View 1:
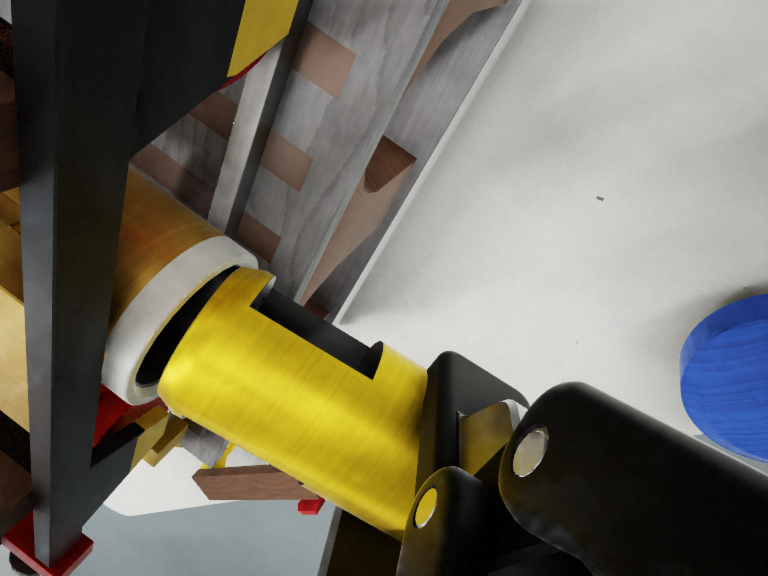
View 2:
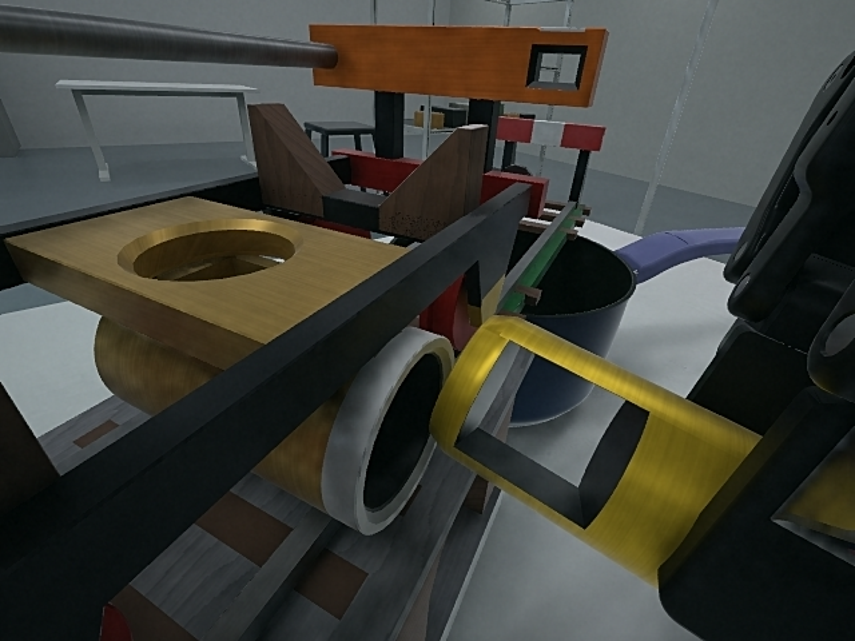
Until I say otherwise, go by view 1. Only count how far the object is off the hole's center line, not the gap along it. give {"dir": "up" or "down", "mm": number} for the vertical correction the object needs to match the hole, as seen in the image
{"dir": "down", "mm": 1}

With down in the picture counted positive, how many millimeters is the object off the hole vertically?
-1 mm

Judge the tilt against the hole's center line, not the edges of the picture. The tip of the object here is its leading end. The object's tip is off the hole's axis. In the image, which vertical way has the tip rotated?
Down

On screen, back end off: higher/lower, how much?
Higher, 5°

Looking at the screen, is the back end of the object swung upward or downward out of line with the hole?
upward

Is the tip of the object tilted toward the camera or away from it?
toward

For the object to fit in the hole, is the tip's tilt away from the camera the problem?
No

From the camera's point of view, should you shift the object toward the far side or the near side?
The far side

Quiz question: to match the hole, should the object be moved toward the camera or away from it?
Away from it
